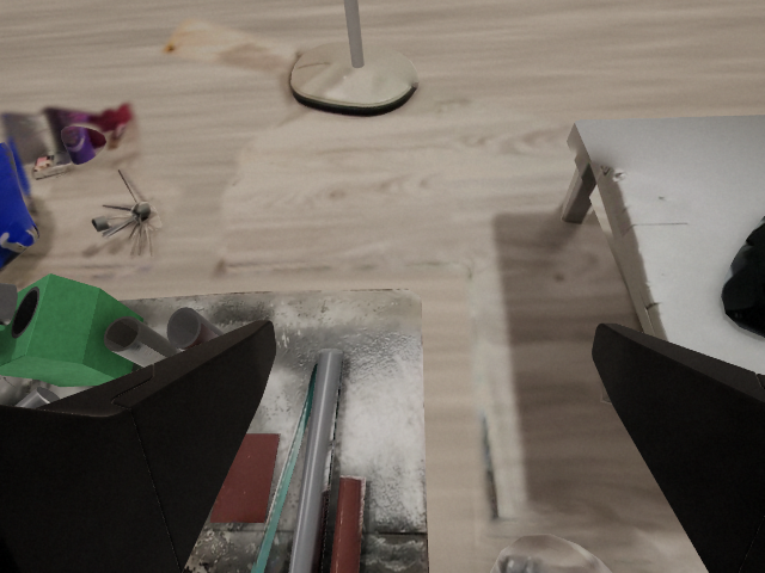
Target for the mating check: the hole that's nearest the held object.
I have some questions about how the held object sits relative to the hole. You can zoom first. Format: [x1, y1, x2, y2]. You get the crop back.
[0, 250, 120, 370]
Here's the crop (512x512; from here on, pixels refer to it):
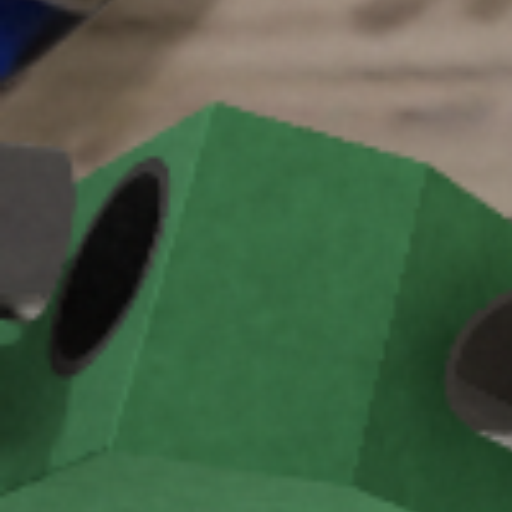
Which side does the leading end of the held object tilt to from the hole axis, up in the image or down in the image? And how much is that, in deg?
Up, 11°
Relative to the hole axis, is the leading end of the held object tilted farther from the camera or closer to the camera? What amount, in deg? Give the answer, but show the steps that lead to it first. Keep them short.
If it were straight, the held object would be seen about 76° from end-on
It's seen about 76° from end-on
Its back end leans 76 - 76 = 0°
Answer: 0°
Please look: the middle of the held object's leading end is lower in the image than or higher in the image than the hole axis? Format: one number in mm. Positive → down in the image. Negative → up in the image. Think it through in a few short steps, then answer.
Leading end at (44, 234), hole at (109, 265)
Gap along the axis ≈ 11.4 mm
Pushed straight in, it lands at (115, 250)
Its miss has a component of 16.0 px up in the image
Scale that way ≈ 5.25 px/mm
Offset = 16.0 / 5.25 = 3.0 mm
Answer: -3.0
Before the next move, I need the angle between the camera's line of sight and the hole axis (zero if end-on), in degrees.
74°
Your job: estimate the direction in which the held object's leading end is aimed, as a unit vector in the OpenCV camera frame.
[0.55, 0.13, 0.82]
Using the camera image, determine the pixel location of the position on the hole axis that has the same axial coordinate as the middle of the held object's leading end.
(37, 249)
